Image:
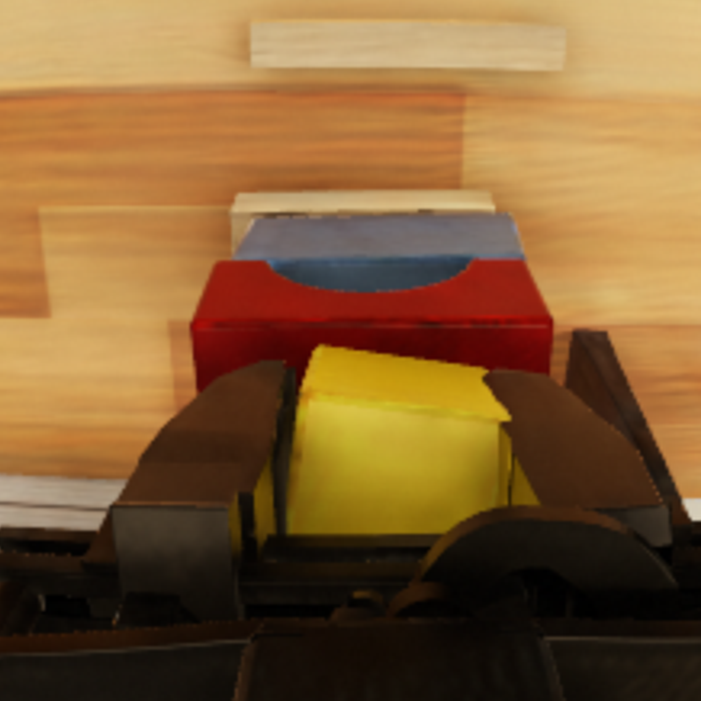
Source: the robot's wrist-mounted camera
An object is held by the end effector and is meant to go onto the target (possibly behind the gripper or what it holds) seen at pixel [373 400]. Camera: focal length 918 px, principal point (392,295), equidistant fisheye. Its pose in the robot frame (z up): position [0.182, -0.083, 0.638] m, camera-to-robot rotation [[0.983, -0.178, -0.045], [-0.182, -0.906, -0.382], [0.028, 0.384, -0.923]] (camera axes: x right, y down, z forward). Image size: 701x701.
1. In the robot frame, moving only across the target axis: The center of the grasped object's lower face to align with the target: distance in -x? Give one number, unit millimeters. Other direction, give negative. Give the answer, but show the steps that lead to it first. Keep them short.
Move right ≈ -2.5 mm, along [0.99, -0.16, 0.00]
Move away from the camera ≈ -3.9 mm, along [-0.16, -0.99, 0.00]
x: -2.5 × 0.99 + -3.9 × -0.16 = -1.9 mm
=> 1.9
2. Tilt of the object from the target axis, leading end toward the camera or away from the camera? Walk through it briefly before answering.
If it were straight, the object would be seen about 32° from end-on
It's seen about 17° from end-on
Its tail end leans 32 - 17 = 15° toward the camera, so its leading end points away from the camera
=> away
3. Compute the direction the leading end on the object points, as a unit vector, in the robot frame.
[-0.04, -0.25, -0.97]
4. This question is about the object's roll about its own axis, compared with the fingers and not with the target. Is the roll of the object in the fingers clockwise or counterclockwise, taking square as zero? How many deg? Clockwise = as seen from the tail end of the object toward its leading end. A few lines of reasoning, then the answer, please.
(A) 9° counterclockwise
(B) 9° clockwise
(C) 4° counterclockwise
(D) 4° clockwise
Across its leading end, its midline runs from (302,429) to (475,452)
Square in the fingers, that would run from (302,442) to (476,439)
So it's rolled about 9° clockwise
=> B
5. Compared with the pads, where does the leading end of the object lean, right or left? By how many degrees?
0°
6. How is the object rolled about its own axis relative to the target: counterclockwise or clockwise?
clockwise
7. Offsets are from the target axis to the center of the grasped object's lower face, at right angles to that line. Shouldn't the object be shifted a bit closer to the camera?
Yes
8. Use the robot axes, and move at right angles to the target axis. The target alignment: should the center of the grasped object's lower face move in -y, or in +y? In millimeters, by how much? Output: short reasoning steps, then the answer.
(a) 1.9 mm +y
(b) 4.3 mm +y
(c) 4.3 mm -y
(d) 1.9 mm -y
Move right ≈ -2.5 mm, along [0.99, -0.16, 0.00]
Move away from the camera ≈ -3.9 mm, along [-0.16, -0.99, 0.00]
y: -2.5 × -0.16 + -3.9 × -0.99 = 4.3 mm
=> b
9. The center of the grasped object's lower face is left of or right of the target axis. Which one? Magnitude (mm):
right, 2.5 mm
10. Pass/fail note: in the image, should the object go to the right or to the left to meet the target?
To the left
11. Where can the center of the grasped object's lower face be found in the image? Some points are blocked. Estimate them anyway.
(389,441)
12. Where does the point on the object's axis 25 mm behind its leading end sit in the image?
(392,493)
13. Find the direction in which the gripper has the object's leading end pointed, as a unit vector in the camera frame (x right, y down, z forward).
[-0.02, -0.13, 0.99]
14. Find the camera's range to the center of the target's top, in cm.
15.6 cm
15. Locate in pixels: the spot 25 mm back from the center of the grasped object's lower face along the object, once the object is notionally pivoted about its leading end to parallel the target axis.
(394,533)
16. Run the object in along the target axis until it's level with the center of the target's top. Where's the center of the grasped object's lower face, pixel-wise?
(388,419)
